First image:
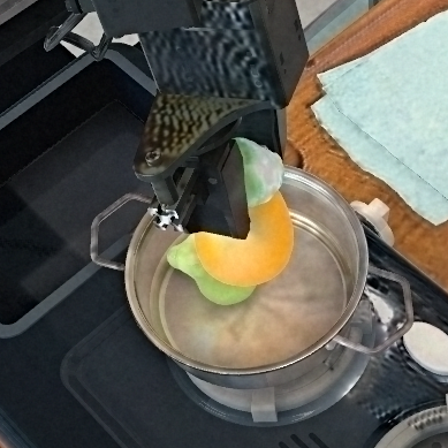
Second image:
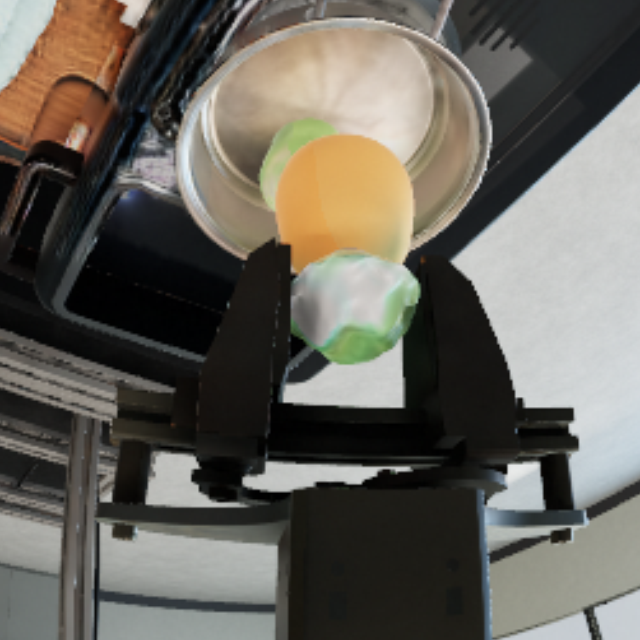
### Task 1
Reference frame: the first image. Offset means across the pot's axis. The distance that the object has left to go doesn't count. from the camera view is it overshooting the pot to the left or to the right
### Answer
to the right

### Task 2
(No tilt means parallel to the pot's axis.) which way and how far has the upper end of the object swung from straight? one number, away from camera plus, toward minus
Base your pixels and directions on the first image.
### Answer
+5°

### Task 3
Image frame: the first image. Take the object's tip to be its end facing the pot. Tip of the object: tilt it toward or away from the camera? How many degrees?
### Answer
Away, 5°

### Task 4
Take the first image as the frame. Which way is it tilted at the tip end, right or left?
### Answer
left

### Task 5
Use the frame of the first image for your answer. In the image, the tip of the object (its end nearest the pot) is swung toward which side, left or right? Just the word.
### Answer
left
